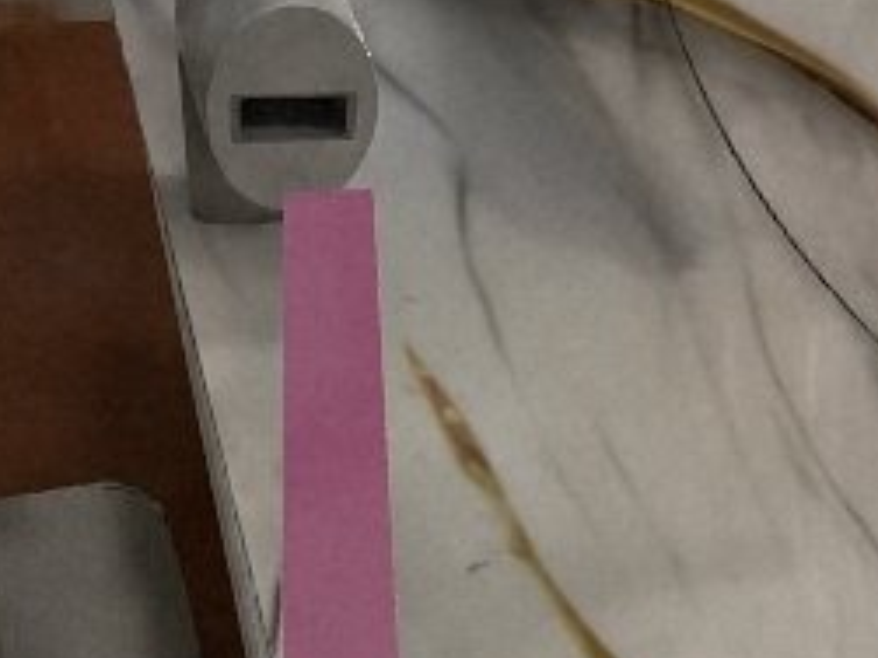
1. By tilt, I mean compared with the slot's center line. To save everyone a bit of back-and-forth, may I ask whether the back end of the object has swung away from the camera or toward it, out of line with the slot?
Toward
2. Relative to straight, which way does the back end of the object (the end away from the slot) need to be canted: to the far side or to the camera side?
Far side
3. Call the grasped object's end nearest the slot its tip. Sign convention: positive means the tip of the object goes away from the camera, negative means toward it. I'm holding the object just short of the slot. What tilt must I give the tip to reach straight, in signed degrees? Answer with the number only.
-5
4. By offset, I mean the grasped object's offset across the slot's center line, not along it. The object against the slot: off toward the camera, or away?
toward the camera
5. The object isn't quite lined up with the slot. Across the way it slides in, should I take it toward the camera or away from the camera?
away
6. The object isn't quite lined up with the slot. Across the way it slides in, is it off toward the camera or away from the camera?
toward
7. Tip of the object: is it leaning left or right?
Right.
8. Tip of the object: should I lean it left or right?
Left.
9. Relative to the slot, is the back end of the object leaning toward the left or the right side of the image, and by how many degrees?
Toward the left side, 12 degrees
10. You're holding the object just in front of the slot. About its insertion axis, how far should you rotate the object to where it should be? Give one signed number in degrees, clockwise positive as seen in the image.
+8°
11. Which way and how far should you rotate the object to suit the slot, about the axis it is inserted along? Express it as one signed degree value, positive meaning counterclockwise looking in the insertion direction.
-8°
